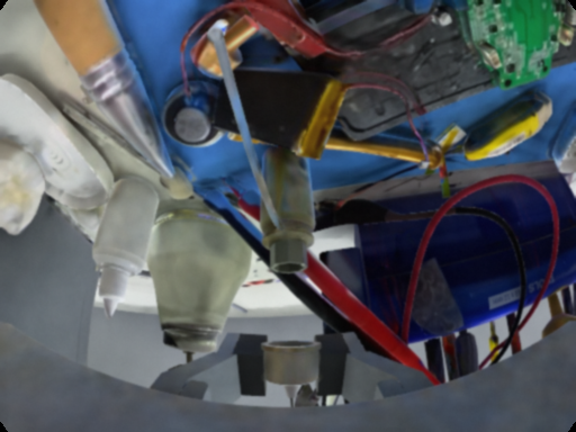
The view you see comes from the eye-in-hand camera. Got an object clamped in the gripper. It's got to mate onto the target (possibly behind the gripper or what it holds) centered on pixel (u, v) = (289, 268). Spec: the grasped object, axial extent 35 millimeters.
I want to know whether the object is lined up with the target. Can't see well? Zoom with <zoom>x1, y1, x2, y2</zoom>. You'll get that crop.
<zoom>170, 202, 400, 432</zoom>
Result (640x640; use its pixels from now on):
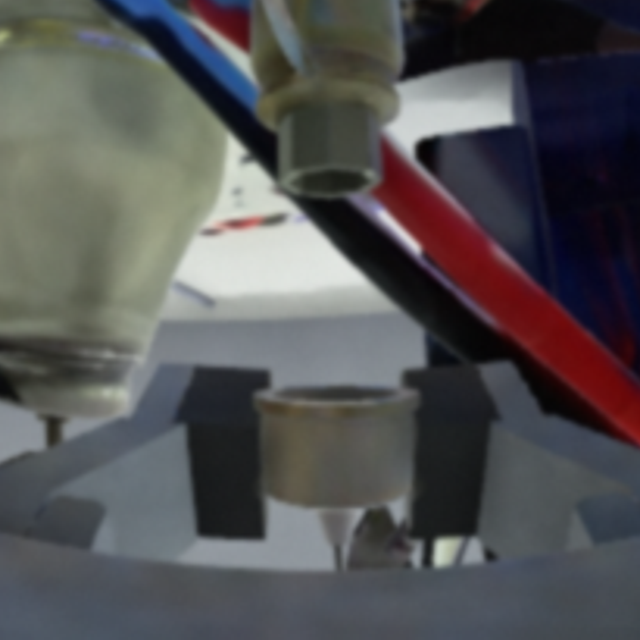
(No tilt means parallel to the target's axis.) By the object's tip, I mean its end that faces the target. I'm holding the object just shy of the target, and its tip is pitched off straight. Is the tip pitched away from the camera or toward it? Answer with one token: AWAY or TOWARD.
TOWARD
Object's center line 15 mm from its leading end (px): (337, 511)
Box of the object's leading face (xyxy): [253, 385, 419, 404]
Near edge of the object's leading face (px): (336, 404)
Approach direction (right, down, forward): [-0.03, -0.86, 0.51]
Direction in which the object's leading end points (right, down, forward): [-0.01, -0.92, 0.39]
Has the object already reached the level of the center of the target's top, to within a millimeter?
No
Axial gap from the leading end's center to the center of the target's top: 27.5 mm
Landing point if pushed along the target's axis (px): (329, 178)
